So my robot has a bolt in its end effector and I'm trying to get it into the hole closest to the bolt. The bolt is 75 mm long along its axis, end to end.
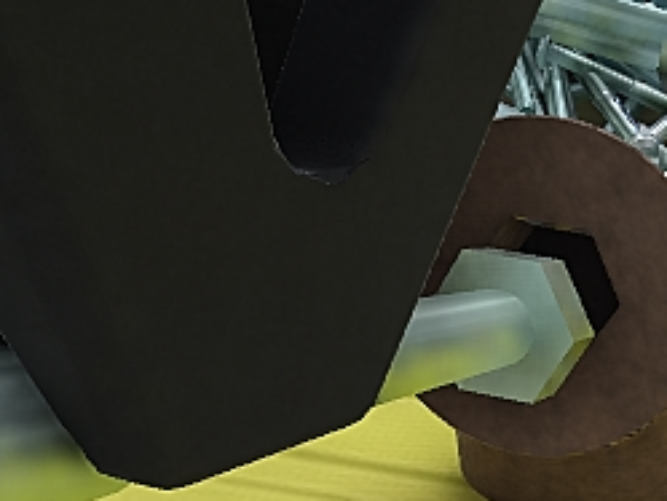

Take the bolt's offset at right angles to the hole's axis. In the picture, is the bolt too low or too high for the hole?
It's too low in the picture.

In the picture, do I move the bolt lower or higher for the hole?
Move it higher in the picture.

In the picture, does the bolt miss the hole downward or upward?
It misses downward in the picture.

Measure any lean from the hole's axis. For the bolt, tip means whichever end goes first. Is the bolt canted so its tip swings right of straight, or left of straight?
Right

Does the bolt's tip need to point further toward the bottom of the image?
Yes

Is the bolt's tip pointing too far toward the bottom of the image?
No

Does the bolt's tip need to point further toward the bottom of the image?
Yes
